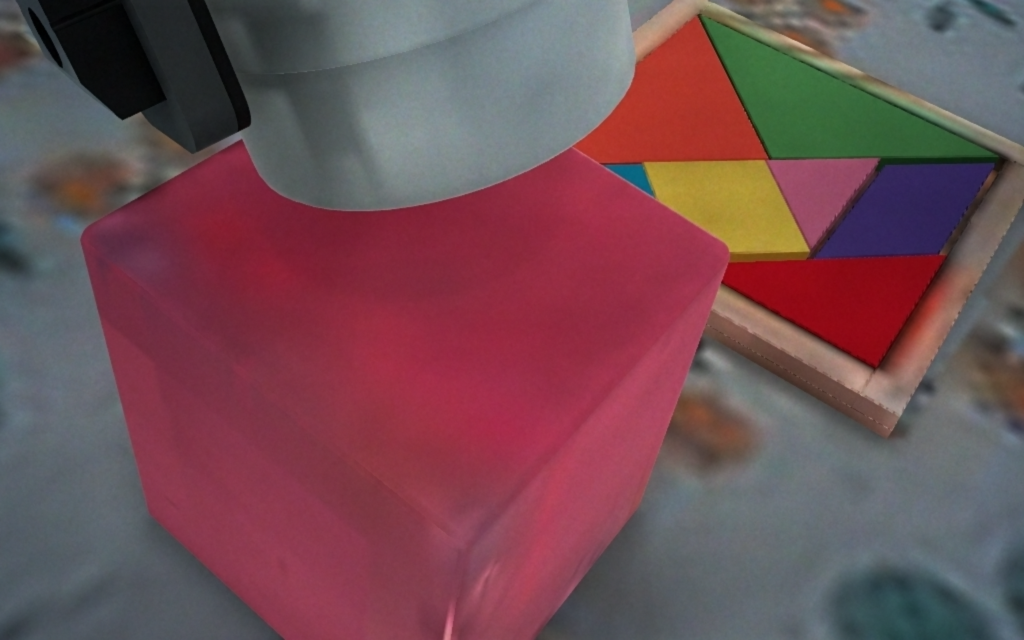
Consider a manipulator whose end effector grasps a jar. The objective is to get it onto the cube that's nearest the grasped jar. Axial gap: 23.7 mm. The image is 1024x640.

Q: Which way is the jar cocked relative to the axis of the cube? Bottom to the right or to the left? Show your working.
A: Bottom at (444, 107)
10 mm back along its center line: (421, 34)
If it were straight, that would be at (450, 41)
The difference has a component of 30.2 px to the left
At about 8.23 px/mm, that's 30.2 / 8.23 = 3.7 mm
Its top leans asin(3.7 / 10) = 22° that way, so its bottom points to the right
Answer: Right
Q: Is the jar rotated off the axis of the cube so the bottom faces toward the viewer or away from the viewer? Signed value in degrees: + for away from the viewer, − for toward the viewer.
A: -13
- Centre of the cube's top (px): (428, 240)
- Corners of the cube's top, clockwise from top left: (64, 227), (408, 40), (760, 253), (460, 548)
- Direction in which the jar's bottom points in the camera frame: [0.25, 0.79, 0.56]
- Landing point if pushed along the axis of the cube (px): (431, 240)
